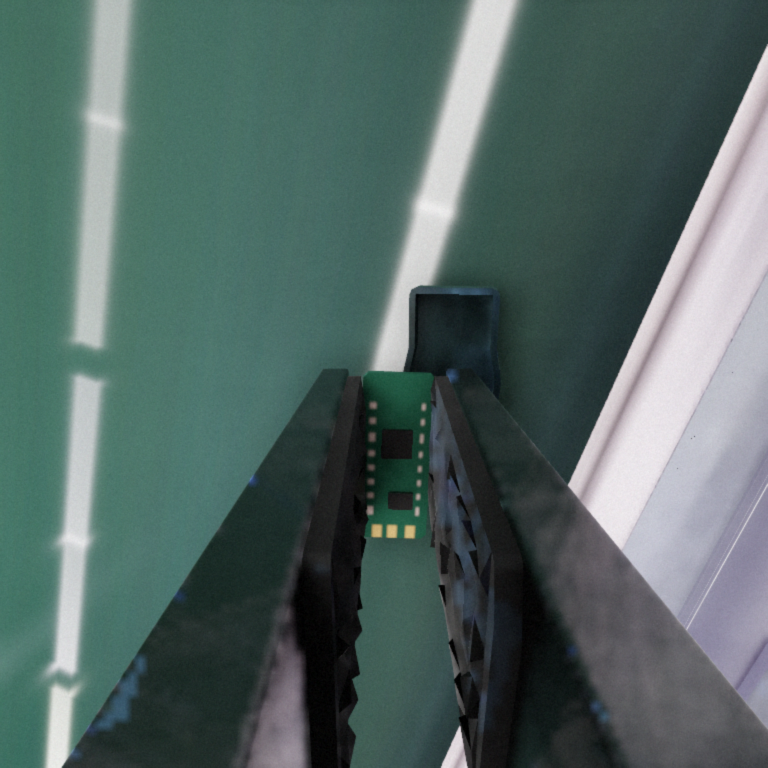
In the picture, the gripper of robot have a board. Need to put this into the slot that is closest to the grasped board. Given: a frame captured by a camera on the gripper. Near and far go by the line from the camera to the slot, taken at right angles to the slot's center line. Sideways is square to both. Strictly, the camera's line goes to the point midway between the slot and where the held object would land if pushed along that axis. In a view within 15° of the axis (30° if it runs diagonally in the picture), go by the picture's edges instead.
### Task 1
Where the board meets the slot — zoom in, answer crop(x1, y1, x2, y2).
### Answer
crop(240, 170, 640, 570)
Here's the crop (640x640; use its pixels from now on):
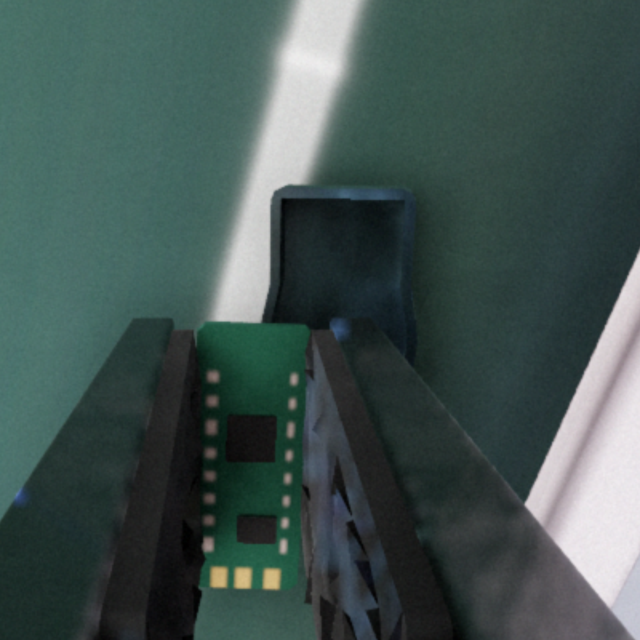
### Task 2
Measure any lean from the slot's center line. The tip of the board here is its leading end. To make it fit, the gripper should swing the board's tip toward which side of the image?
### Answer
Right
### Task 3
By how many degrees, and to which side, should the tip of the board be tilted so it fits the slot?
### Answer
12.6° to the right
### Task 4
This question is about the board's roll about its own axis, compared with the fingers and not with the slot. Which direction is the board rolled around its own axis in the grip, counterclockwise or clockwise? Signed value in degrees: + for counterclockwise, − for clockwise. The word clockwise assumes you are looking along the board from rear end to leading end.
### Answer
-2.2
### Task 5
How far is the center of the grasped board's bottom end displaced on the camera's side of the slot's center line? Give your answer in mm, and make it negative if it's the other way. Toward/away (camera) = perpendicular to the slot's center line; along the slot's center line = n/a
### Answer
-11.3
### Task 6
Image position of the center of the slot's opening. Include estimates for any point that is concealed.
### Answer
[337, 340]
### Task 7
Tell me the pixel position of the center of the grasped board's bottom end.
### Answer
[249, 459]
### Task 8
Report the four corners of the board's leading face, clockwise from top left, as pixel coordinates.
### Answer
[197, 320], [313, 324], [295, 583], [191, 579]
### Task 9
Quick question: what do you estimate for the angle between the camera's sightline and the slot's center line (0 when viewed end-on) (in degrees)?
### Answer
16.4
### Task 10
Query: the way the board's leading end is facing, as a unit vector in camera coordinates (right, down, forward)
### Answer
[0.00, -0.30, 0.95]
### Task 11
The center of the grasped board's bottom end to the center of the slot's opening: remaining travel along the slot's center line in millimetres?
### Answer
12.5 mm
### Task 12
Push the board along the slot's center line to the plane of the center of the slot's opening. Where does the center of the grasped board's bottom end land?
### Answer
[271, 415]
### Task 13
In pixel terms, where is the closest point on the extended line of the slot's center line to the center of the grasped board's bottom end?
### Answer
[324, 375]
